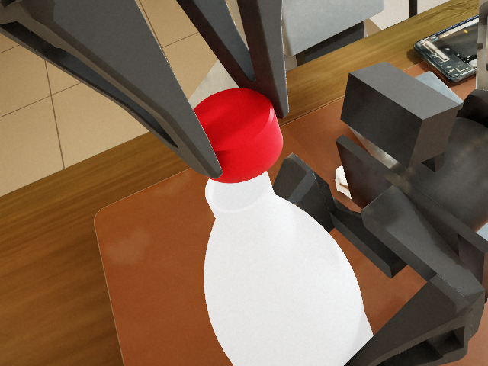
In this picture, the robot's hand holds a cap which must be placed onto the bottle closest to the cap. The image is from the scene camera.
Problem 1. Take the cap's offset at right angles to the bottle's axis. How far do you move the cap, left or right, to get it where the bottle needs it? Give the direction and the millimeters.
5.6 mm left

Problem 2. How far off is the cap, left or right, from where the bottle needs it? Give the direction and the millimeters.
5.6 mm right

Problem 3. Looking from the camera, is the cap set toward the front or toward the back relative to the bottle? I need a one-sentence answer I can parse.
It is set toward the back.

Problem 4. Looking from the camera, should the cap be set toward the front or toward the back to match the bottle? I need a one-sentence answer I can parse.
It should be set toward the front.
